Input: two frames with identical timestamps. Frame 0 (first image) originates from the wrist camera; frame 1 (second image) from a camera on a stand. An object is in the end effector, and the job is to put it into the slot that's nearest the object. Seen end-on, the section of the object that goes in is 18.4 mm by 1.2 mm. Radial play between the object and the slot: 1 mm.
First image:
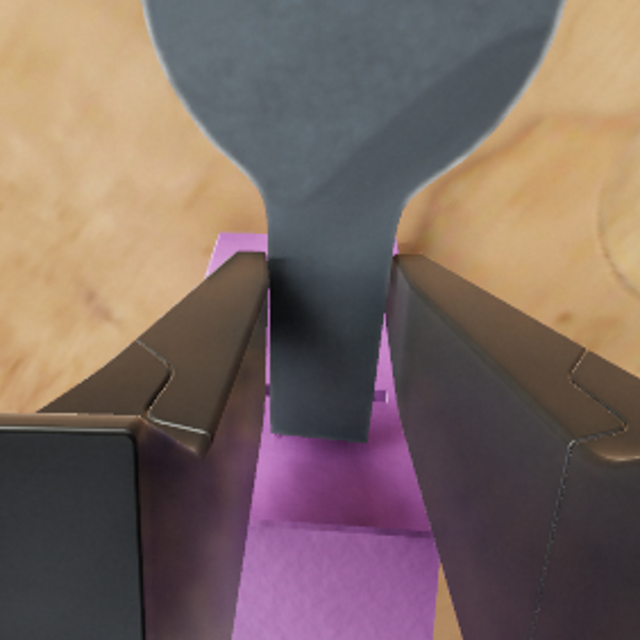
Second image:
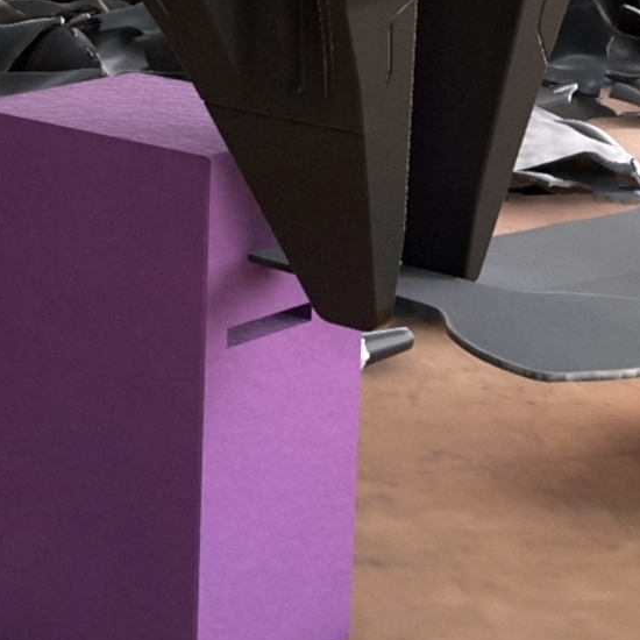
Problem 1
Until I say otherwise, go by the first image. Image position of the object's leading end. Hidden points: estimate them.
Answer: [318, 436]

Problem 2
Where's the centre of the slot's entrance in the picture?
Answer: [321, 392]

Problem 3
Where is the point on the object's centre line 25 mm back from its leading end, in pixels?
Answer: [328, 279]

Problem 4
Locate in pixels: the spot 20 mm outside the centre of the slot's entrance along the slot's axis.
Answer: [323, 278]

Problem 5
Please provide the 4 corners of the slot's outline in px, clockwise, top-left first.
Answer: [256, 383], [386, 390], [387, 402], [255, 395]

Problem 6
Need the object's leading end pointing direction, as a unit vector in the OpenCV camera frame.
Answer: [-0.01, 0.93, 0.37]

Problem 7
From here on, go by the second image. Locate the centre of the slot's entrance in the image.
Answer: [270, 324]

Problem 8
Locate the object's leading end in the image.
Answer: [277, 250]

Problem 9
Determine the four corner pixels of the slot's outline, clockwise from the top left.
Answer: [227, 328], [312, 301], [311, 320], [226, 349]

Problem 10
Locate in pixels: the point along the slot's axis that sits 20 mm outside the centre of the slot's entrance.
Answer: [378, 351]

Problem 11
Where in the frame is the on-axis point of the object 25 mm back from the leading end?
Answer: [411, 286]

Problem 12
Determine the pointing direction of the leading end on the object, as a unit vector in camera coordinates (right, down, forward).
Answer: [-0.81, -0.19, 0.56]

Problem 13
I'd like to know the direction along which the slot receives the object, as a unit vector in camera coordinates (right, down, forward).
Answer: [-0.83, -0.17, 0.53]

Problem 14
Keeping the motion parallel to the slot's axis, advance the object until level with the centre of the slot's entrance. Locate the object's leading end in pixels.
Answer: [273, 250]

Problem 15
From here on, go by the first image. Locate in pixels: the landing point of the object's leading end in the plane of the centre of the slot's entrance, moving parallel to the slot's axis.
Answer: [318, 440]

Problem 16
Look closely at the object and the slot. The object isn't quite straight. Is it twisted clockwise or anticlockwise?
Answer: clockwise

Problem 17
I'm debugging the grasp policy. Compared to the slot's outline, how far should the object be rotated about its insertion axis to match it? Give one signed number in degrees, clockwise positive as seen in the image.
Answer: -3°

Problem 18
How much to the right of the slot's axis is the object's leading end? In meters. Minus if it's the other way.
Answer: -0.0002

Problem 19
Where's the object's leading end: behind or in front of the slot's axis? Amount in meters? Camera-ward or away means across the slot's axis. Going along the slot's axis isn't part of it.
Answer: 0.0115 m in front

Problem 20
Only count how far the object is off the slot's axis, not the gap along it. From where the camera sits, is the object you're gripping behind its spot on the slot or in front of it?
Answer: In front

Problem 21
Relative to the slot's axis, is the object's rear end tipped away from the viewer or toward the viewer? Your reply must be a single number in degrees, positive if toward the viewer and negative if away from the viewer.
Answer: -1

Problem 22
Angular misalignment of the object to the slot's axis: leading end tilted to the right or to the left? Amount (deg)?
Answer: 2 deg left

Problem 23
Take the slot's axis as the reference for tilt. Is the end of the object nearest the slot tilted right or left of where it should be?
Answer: left

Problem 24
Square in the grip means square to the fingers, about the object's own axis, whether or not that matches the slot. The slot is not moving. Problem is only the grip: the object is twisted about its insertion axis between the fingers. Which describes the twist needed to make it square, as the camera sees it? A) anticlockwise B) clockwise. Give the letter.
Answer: A

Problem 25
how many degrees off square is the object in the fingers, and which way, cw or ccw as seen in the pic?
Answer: 8° cw
